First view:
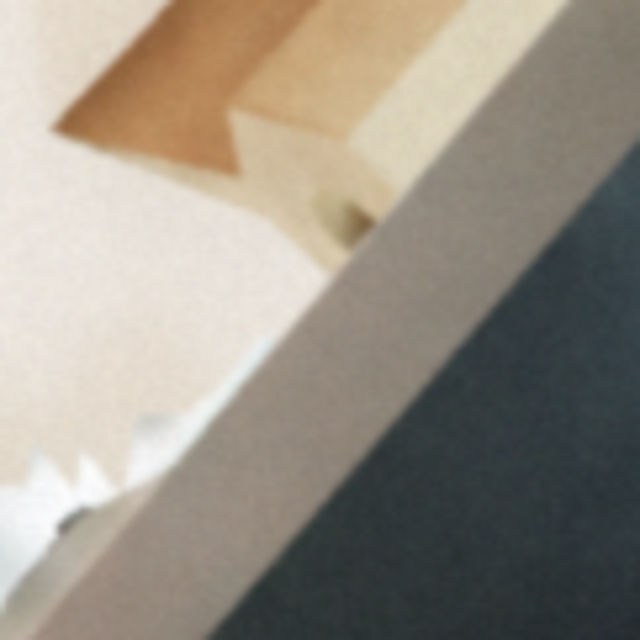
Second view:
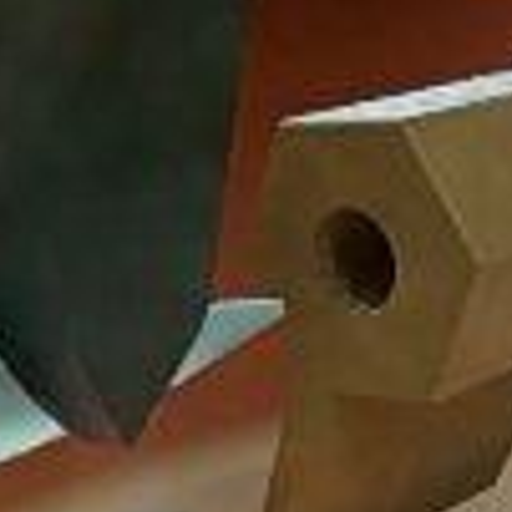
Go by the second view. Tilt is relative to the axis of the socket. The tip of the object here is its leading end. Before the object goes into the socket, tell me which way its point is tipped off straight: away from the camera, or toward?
Away
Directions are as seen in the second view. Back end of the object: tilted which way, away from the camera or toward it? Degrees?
Toward the camera, 10°
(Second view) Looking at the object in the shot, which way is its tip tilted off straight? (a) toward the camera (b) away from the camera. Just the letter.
b
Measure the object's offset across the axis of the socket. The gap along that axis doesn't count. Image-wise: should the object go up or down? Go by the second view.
Up
